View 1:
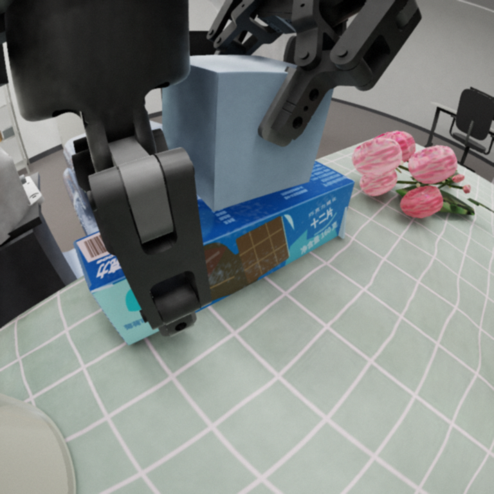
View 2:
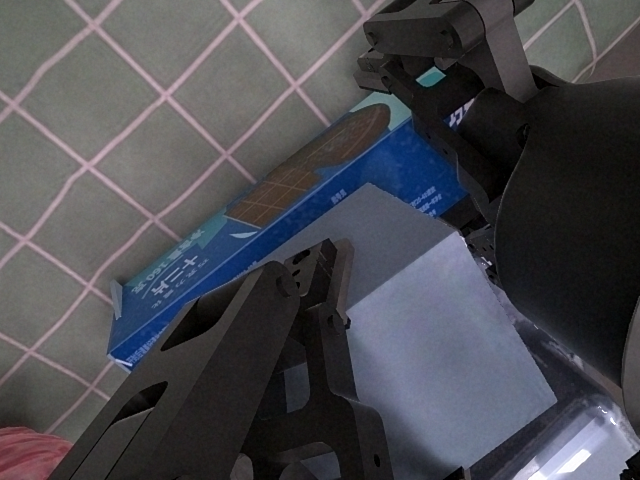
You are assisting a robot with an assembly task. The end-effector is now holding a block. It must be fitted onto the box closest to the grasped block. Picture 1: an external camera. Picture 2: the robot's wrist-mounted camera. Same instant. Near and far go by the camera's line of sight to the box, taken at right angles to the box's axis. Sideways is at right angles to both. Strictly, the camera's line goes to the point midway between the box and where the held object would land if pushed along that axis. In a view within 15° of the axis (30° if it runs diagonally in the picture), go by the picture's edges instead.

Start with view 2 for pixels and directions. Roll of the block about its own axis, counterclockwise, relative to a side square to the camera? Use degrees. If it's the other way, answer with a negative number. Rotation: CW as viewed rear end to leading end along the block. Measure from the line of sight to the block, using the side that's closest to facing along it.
1.5
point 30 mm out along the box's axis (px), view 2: [358, 269]
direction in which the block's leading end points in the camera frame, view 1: [-0.09, 0.67, 0.74]
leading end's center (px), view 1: [233, 167]
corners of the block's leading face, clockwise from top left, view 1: [163, 158], [250, 139], [309, 182], [207, 214]
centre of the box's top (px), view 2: [333, 240]
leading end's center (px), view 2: [347, 295]

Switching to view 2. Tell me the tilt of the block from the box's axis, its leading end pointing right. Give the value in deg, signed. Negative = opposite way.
0.5

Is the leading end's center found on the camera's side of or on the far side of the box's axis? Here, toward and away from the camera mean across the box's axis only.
far side
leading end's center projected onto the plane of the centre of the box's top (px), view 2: [334, 277]
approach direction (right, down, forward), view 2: [-0.30, -0.37, 0.88]
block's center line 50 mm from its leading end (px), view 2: [389, 355]
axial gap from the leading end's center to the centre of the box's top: 16.7 mm
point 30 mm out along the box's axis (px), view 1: [233, 160]
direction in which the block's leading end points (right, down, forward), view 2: [-0.22, -0.29, 0.93]
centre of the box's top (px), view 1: [234, 202]
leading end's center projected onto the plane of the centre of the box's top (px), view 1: [233, 188]

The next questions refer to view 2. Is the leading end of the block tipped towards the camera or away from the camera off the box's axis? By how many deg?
away, 7.0°

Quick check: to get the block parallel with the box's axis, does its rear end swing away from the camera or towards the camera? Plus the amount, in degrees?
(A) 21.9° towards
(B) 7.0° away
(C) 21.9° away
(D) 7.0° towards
B

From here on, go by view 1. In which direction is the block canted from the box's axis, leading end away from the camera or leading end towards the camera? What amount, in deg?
away, 5.6°

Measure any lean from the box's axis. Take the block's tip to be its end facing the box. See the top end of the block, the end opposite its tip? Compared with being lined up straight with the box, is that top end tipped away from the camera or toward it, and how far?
Toward the camera, 5.6 degrees.

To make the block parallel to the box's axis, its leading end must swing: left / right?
right

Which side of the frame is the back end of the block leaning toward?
Right
